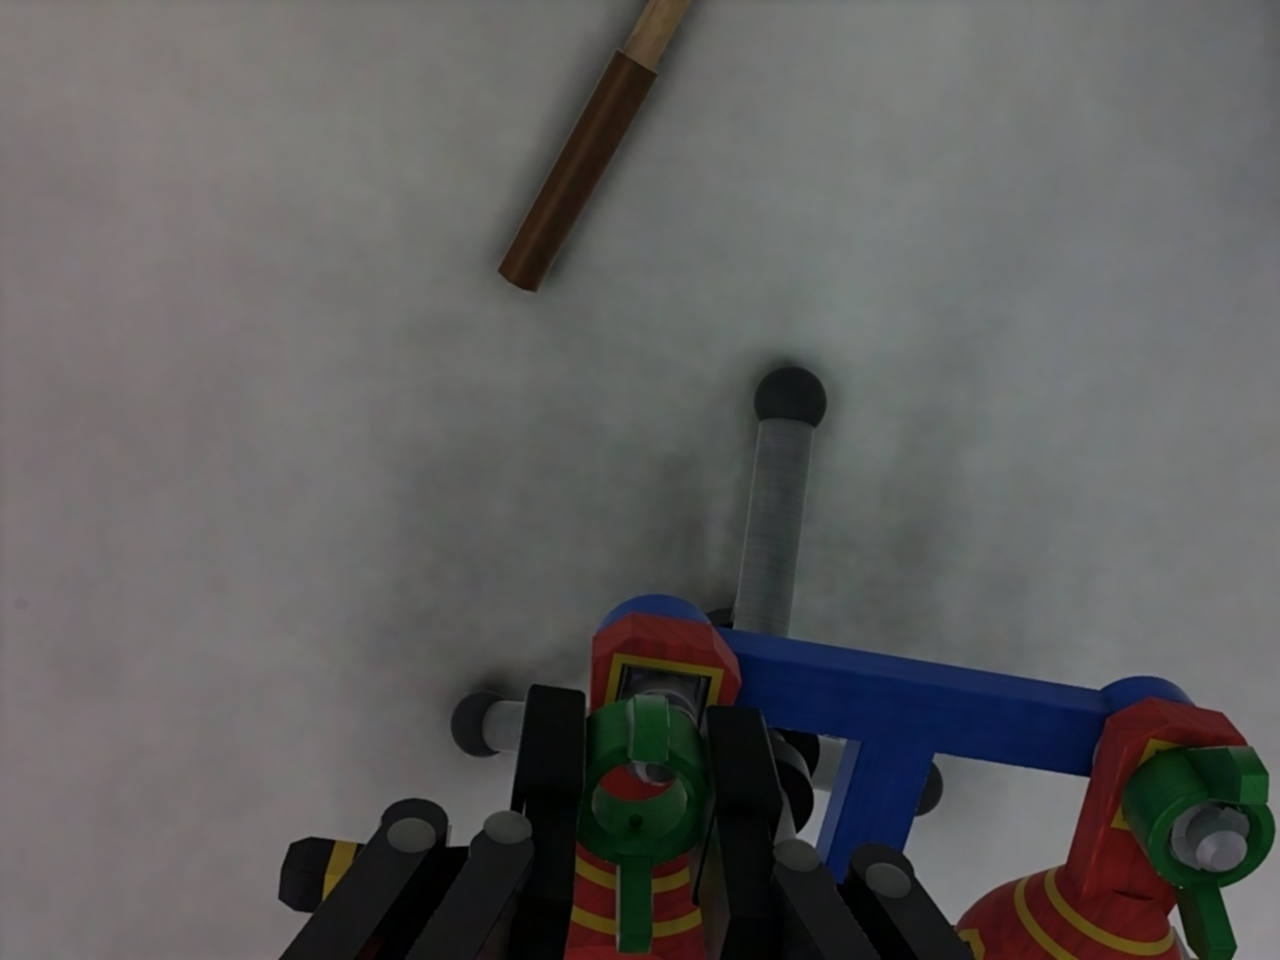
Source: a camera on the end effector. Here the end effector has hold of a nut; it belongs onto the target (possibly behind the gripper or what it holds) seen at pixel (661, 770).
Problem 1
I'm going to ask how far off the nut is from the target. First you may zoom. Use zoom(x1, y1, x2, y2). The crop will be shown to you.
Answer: zoom(560, 670, 850, 960)
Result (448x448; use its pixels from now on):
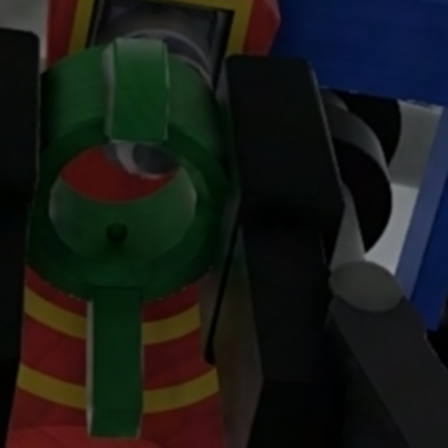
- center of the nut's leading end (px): [117, 134]
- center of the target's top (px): [156, 155]
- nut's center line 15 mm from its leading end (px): [125, 246]
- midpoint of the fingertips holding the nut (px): [116, 136]
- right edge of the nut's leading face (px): [224, 126]
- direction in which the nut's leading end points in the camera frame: [-0.04, -0.36, 0.93]
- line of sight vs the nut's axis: 34°
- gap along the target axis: 3 mm
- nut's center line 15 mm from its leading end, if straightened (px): [123, 252]
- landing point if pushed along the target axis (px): [116, 110]

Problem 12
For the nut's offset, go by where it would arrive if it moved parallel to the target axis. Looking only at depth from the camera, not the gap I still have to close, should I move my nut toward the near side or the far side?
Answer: Toward the far side.

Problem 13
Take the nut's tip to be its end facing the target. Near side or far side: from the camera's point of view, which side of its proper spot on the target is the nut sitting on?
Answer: Near side

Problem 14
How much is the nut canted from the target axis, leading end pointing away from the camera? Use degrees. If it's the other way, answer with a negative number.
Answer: 2

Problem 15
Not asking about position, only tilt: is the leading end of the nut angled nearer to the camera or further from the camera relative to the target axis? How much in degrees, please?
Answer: further, 2°

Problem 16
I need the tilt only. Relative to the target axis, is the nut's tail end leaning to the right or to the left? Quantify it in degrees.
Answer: right, 1°
